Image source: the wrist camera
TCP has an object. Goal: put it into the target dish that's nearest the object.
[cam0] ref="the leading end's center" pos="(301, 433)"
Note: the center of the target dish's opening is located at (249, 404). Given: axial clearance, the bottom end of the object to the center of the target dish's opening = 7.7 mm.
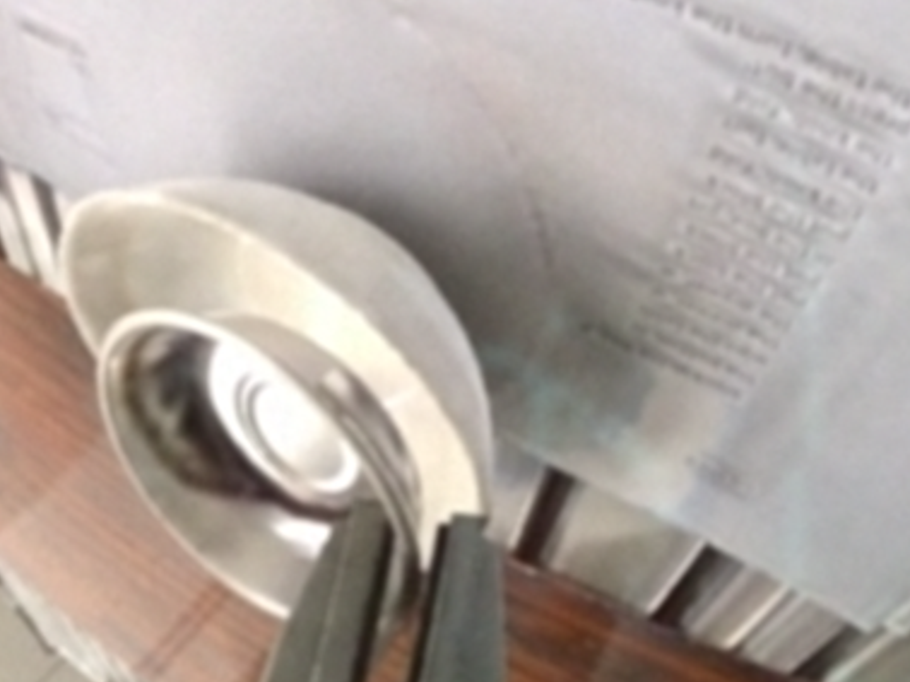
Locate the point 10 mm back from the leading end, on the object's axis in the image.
(262, 469)

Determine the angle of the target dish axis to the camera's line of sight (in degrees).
66

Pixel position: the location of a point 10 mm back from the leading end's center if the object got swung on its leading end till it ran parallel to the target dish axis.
(264, 476)

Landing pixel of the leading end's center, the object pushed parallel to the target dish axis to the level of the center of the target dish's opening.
(328, 401)

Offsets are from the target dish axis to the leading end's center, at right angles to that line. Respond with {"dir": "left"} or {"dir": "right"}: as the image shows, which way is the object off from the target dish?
{"dir": "right"}

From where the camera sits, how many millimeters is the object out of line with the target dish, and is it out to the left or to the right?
10 mm, to the right

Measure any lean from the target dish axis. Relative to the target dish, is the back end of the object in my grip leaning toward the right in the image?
No

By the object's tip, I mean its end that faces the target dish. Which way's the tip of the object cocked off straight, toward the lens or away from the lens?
Away

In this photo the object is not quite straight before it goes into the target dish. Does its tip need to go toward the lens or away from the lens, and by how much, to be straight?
Toward the lens, 8°

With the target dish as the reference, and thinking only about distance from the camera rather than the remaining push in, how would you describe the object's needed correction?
Further from the camera

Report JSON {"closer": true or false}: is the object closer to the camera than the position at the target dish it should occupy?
{"closer": true}
